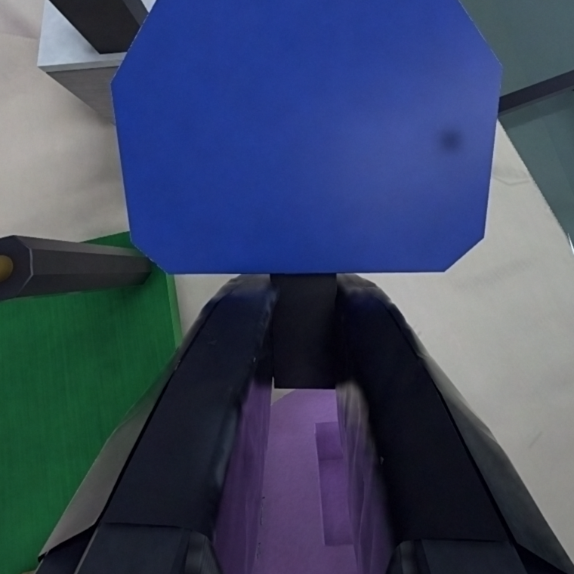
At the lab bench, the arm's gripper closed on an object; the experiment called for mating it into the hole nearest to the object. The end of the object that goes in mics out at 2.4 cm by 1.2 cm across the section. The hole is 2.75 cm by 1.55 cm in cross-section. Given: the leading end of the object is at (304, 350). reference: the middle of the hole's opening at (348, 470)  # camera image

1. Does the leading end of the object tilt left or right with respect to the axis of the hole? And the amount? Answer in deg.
Left, 5 degrees

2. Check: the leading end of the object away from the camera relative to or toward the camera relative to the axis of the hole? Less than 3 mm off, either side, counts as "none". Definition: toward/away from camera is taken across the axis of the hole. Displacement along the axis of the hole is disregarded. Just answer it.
none

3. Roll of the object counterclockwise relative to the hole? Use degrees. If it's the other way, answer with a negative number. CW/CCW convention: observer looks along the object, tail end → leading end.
-1
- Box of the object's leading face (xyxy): [273, 322, 336, 390]
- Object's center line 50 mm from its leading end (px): (300, 128)
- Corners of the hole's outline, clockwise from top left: (313, 423), (365, 419), (399, 541), (322, 545)
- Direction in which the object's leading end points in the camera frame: [0.03, 0.98, 0.18]
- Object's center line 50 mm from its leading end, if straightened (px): (278, 130)
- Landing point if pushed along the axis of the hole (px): (317, 467)
